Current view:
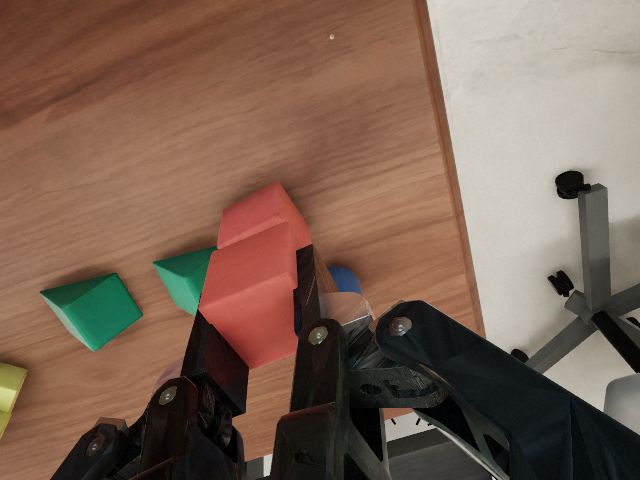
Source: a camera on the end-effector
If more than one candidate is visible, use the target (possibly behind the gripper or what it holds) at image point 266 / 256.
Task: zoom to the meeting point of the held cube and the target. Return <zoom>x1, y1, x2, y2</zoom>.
<zoom>80, 90, 370, 380</zoom>
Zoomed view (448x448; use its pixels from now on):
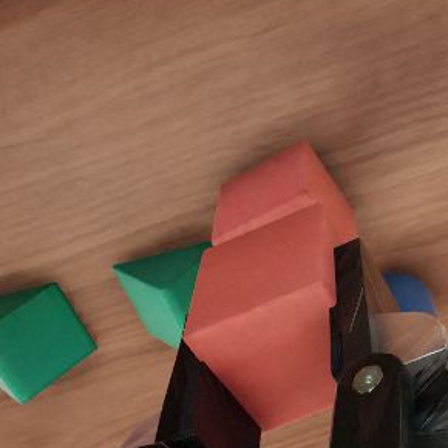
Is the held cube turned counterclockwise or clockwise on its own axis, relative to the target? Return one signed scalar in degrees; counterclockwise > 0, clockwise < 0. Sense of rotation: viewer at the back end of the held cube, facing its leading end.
-5.2
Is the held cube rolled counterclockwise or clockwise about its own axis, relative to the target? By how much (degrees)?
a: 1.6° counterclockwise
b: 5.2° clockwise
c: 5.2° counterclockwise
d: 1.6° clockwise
b
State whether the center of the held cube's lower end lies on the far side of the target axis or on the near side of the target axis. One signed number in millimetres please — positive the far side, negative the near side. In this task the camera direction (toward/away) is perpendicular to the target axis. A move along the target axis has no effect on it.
-11.9
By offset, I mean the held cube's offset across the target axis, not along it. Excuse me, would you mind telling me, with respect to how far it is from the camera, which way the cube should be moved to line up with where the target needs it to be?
Farther from the camera
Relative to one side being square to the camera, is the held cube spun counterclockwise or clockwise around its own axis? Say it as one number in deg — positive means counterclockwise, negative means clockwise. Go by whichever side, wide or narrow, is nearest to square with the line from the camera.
27.3
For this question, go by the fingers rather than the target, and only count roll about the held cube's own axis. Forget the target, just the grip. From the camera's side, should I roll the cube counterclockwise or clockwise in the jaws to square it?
counterclockwise
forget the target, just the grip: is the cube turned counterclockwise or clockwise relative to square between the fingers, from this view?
clockwise
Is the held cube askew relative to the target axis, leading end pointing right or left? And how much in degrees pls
0.7° right
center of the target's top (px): [288, 257]
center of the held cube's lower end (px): [291, 274]
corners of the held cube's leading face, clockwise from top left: [201, 249], [321, 199], [375, 298], [265, 341]
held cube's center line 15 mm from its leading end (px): [290, 317]
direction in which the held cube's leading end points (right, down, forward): [-0.09, -0.54, 0.84]
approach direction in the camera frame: [-0.10, -0.55, 0.83]
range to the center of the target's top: 18.2 cm
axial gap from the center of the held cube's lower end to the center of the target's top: 23.6 mm
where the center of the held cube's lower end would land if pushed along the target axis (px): [291, 218]
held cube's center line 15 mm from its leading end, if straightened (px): [291, 318]
